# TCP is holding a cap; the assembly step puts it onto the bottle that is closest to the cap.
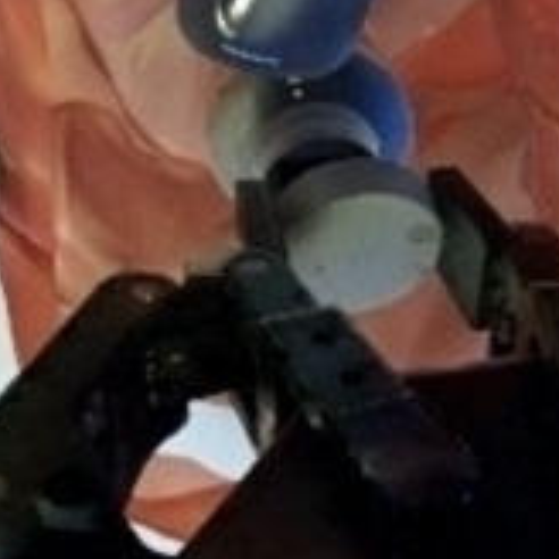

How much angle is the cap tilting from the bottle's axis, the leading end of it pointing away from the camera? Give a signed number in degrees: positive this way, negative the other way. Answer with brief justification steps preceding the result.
If it were straight, the cap would be seen about 41° from end-on
It's seen about 47° from end-on
Its tail end leans 47 - 41 = 6° further from the camera, so its leading end points nearer to the camera
Answer: -6
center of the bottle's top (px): (323, 192)
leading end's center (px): (348, 223)
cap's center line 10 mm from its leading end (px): (357, 255)
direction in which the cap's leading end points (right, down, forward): [-0.04, -0.61, 0.79]
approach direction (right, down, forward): [-0.01, -0.53, 0.85]
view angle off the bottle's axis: 38°
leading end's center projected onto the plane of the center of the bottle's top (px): (339, 189)
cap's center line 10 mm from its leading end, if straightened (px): (356, 251)
